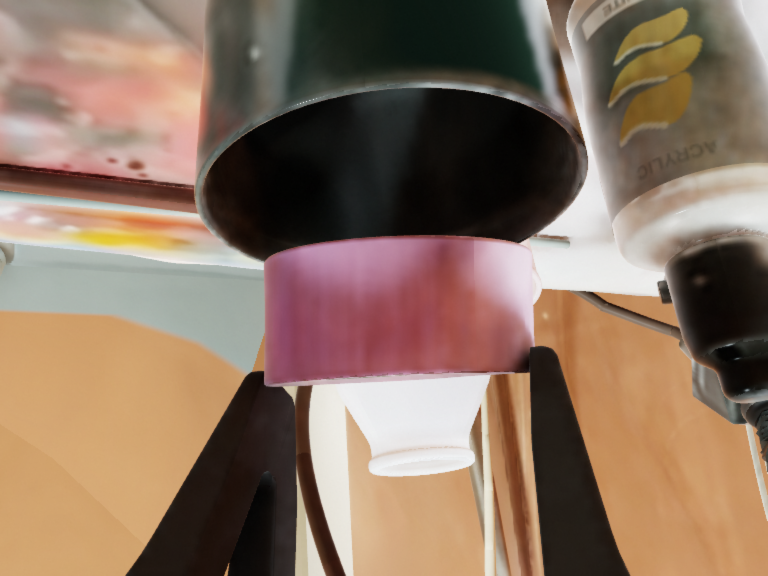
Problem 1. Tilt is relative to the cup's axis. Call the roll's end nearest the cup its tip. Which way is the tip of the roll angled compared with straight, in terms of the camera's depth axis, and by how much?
Toward the camera, 14°
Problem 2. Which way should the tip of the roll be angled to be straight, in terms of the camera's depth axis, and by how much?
Away from the camera, 14°
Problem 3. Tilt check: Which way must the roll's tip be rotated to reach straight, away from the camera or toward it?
The tip must be rotated 14° away from the camera.
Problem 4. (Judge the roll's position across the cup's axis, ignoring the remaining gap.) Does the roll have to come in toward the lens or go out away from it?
out
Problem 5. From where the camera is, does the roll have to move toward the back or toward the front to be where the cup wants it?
back
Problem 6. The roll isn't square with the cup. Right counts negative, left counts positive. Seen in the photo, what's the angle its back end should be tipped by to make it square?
-3°
